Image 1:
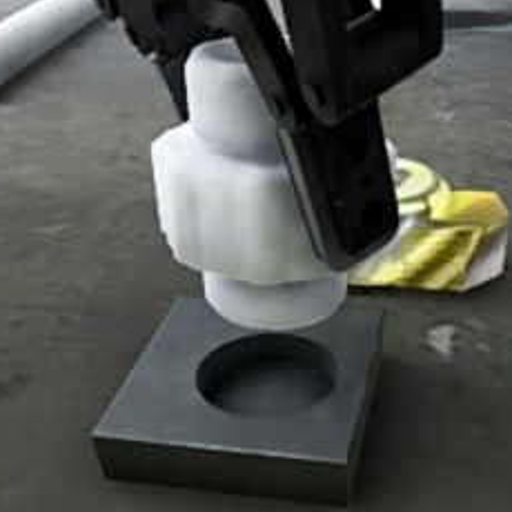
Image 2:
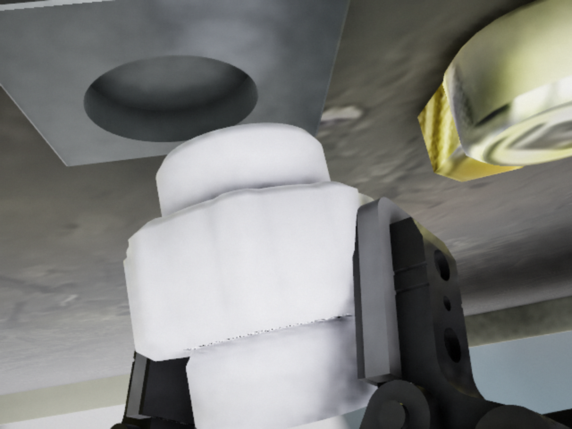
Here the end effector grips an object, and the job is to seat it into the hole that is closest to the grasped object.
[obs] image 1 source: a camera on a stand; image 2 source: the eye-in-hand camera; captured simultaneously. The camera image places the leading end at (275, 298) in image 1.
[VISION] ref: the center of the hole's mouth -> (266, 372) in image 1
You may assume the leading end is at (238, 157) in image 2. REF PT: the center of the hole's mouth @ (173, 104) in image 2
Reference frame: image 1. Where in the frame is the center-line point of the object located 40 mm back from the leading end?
(273, 159)
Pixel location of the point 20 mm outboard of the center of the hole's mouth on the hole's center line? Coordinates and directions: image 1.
(262, 314)
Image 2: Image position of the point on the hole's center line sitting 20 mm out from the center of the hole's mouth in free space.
(181, 174)
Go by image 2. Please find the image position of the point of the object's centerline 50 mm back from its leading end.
(277, 352)
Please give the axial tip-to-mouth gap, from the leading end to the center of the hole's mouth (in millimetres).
17.0 mm
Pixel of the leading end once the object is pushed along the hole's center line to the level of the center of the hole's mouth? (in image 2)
(230, 99)
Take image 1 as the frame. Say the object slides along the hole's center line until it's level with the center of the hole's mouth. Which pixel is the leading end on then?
(279, 346)
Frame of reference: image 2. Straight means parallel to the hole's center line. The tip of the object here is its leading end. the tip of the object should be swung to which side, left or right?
right
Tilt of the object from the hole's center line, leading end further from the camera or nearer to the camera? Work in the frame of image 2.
nearer
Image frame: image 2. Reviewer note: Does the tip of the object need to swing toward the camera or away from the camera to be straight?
The tip needs to swing 2° away from the camera.
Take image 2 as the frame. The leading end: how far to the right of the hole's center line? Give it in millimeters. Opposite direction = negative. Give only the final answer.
15.0
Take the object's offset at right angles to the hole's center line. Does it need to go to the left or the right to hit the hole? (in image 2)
left
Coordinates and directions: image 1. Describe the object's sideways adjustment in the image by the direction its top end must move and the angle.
Left, 3°
